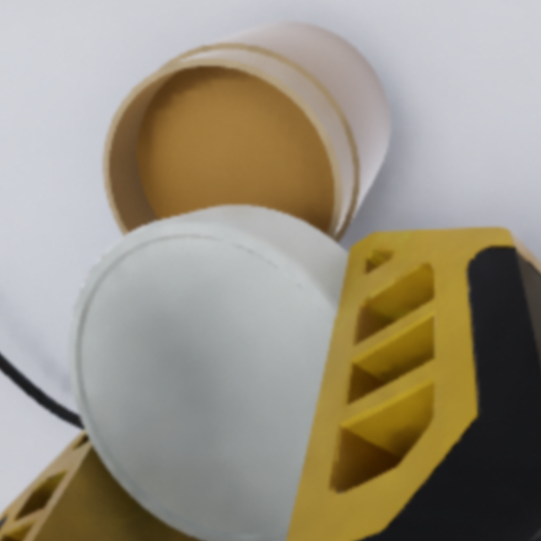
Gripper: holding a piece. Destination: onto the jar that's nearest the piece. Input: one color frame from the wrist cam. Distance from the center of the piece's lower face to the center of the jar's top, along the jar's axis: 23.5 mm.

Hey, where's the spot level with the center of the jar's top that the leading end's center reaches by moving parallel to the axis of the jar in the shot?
(286, 303)
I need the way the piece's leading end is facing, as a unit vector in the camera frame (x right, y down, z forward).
[0.46, -0.15, 0.88]
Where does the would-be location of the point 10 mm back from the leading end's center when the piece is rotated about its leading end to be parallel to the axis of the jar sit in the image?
(227, 399)
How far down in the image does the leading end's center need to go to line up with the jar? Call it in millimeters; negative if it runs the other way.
-23
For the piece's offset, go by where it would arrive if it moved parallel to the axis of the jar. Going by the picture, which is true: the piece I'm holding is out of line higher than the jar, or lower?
lower
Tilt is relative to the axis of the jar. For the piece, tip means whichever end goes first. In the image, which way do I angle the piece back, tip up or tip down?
Tip up
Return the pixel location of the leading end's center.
(248, 366)
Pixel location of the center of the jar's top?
(215, 185)
